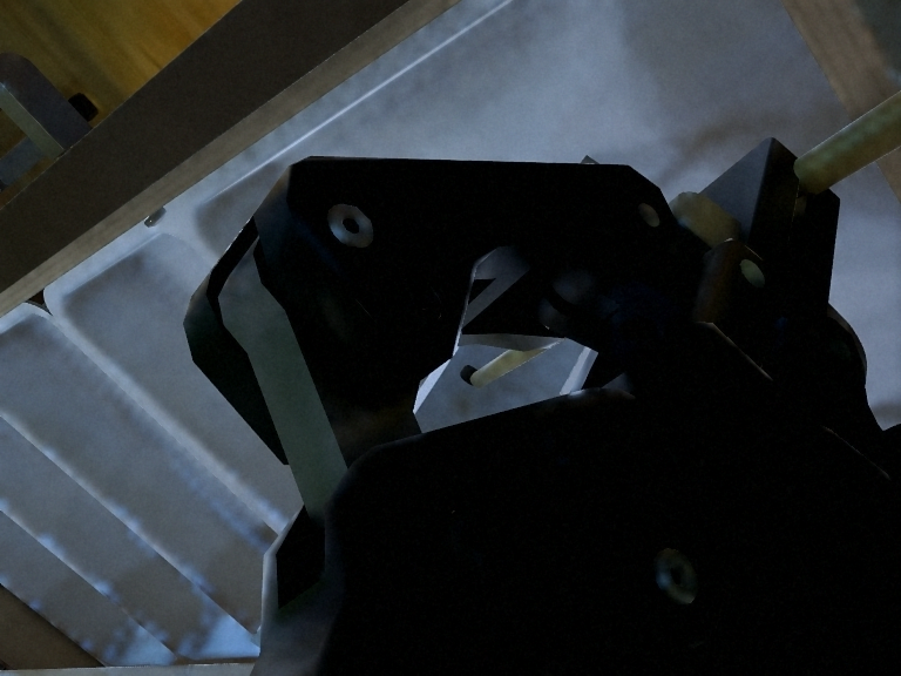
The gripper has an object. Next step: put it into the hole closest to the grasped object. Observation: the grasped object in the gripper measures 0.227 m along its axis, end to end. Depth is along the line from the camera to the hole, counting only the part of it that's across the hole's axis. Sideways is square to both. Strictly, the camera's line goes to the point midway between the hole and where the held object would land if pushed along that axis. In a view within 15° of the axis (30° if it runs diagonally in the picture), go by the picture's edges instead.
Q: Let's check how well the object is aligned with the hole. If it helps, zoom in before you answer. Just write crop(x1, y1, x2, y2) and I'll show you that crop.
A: crop(410, 320, 530, 440)
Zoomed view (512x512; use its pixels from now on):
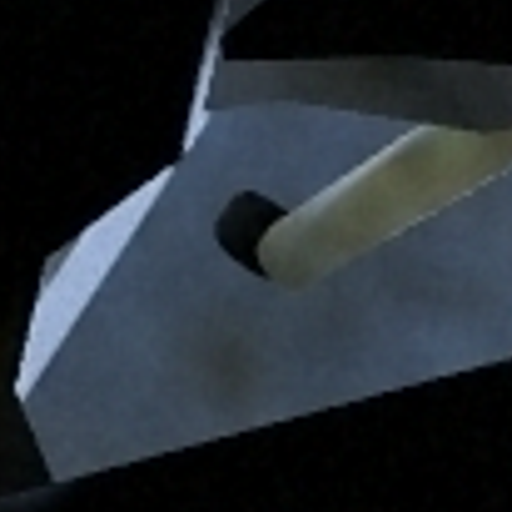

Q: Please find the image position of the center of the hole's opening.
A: (260, 235)

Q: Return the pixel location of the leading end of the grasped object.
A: (289, 255)

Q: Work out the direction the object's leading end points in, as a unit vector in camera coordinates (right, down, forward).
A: [-0.46, 0.33, 0.83]

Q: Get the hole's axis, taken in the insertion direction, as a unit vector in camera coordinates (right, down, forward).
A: [-0.39, 0.50, 0.77]

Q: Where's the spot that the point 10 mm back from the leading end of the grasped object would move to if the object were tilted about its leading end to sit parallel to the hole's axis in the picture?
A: (357, 176)

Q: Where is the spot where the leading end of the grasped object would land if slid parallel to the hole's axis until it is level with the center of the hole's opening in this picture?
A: (259, 290)

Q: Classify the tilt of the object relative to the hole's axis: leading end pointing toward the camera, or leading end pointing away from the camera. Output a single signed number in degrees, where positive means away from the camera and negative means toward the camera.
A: +6

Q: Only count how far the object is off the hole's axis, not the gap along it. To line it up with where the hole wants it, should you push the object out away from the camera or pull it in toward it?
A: Push out

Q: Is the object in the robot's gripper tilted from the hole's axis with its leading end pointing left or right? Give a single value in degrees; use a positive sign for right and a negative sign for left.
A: -10

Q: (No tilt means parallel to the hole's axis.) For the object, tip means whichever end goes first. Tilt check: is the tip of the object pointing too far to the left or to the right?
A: left
